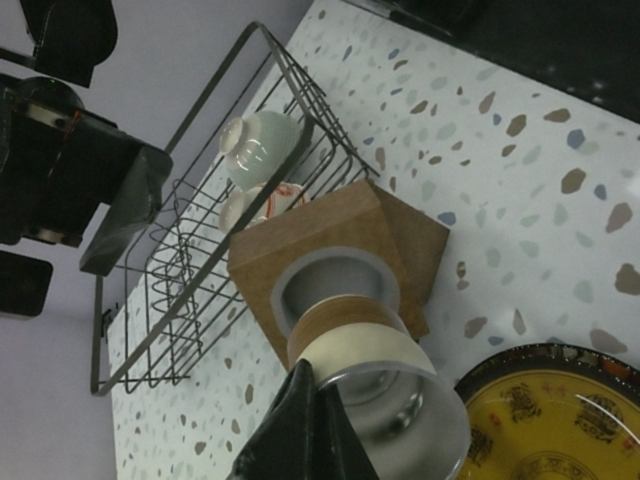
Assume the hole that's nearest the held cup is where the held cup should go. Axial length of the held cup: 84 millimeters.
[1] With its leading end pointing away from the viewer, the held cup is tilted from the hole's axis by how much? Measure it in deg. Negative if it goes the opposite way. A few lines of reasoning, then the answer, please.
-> Leading end at [345, 344]
50 mm back along its center line: [362, 397]
If it were straight, that would be at [363, 408]
The difference has a component of 10.2 px toward the viewer
At about 1.56 px/mm, that's 10.2 / 1.56 = 6.5 mm
Its rear end leans asin(6.5 / 50) = 7° that way, so its leading end points away from the viewer
Answer: 7
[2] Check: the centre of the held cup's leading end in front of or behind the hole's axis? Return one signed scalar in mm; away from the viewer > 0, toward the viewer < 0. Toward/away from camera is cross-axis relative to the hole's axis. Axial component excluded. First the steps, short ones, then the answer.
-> Leading end at [345, 344], hole at [335, 305]
Gap along the axis ≈ 30.9 mm
Pushed straight in, it lands at [337, 314]
Its miss has a component of 8.8 px away from the viewer
Scale that way ≈ 1.32 px/mm
Offset = 8.8 / 1.32 = 6.7 mm
Answer: 6.7
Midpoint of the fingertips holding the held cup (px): [301, 389]
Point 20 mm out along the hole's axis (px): [340, 324]
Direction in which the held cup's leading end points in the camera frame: [-0.10, -0.29, 0.95]
